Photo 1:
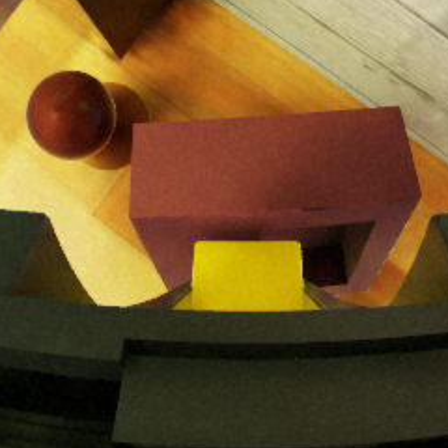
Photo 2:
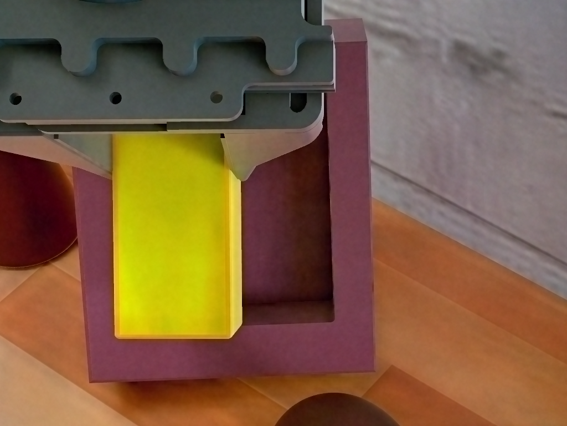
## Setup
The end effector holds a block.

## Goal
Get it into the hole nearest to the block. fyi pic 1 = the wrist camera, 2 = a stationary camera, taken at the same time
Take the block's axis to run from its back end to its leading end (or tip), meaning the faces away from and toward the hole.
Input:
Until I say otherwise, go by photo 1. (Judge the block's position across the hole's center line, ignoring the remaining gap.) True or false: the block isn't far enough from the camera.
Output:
True
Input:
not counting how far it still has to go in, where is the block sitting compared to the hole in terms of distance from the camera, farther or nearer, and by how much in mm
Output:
nearer, 5.6 mm
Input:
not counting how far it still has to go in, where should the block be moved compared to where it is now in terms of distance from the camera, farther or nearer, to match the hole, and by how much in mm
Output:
farther, 5.6 mm
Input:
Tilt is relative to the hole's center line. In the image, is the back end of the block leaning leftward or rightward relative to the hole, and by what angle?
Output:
Leftward, 3°
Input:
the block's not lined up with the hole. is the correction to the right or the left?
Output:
to the right
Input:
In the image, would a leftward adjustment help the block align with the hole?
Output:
No
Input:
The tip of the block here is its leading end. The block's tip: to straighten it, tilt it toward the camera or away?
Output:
Toward, by 15°.
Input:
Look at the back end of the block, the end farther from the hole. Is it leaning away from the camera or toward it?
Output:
Toward it
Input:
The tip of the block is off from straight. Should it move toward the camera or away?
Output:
toward
